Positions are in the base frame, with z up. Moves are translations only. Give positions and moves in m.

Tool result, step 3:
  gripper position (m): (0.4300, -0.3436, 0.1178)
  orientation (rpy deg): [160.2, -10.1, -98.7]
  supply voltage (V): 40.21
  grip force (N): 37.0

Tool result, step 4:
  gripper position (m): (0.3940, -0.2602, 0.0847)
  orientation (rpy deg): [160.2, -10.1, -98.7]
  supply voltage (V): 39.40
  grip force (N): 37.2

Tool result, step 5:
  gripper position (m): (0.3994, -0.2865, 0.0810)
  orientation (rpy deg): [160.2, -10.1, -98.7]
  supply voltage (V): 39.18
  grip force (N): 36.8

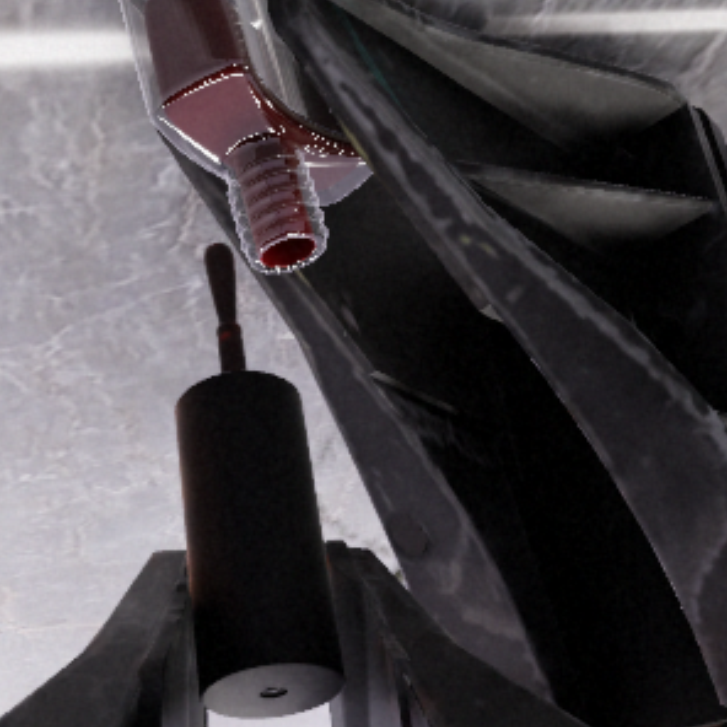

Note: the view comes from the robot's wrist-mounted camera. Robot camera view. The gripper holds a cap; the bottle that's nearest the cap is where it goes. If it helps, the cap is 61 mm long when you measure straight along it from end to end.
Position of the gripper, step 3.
(0.4300, -0.3436, 0.1178)
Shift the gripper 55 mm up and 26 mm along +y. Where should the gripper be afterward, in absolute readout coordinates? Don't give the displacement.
(0.3994, -0.2605, 0.1360)
